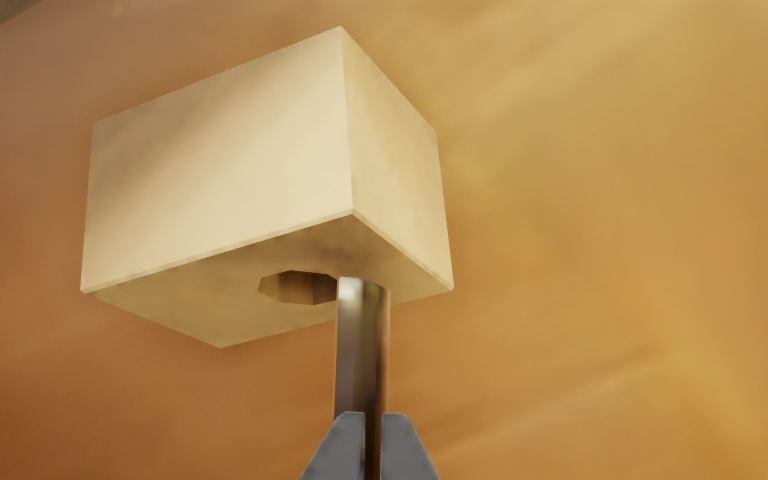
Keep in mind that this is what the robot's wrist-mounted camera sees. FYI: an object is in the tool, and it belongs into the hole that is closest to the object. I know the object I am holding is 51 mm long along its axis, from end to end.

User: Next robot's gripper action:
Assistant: Swing the object's rear end 5 degrees to the right and 7 degrees nearer to the camera, pivoting on its leading end. Move the object 9 mm to the left and 11 mm further from the camera. Then slide it straight in.
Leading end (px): (363, 282)
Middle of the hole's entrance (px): (302, 288)
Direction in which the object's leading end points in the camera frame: [0.02, -0.95, 0.32]

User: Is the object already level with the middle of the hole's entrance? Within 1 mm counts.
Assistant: No
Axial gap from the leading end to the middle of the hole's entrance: 4 mm
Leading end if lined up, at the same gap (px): (303, 314)
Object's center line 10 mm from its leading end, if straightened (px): (368, 350)
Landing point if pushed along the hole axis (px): (362, 255)
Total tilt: 8 degrees
